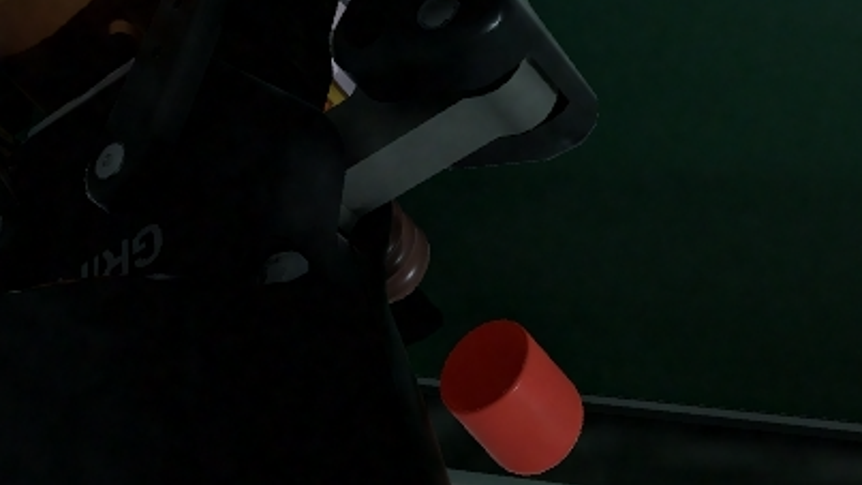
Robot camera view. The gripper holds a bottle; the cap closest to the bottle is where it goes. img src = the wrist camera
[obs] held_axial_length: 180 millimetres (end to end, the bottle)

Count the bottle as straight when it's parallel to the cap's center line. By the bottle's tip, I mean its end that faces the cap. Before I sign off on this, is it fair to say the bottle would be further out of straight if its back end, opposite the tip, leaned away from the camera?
No
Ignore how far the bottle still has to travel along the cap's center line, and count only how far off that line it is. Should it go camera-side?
Yes.
